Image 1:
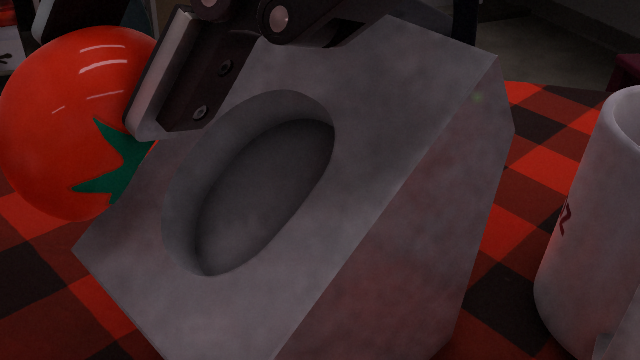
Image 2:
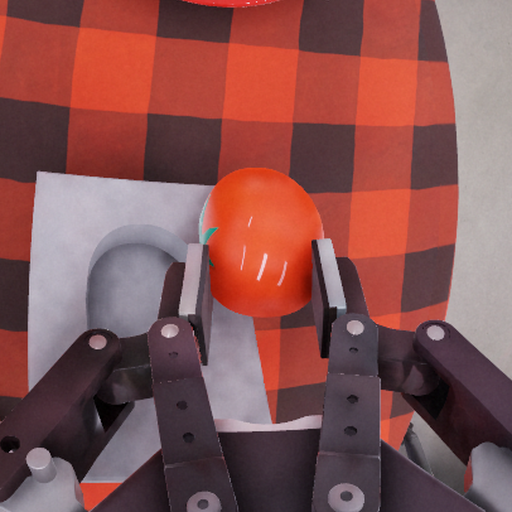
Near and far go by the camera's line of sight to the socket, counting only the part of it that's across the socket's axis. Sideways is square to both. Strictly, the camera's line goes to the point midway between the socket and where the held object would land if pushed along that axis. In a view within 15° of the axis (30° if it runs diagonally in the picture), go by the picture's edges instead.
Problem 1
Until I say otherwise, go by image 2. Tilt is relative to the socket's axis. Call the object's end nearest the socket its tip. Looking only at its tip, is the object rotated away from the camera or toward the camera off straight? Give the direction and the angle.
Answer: Toward the camera, 9°
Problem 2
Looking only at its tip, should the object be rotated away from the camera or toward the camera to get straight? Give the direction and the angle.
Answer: Away from the camera, 9°
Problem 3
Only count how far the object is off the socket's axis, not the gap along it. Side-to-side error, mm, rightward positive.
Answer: 25 mm
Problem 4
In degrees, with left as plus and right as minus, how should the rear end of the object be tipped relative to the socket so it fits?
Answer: -12°
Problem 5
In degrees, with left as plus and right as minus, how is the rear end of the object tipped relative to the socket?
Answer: +12°
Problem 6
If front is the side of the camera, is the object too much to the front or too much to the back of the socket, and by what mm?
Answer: Too much to the back, 31 mm.
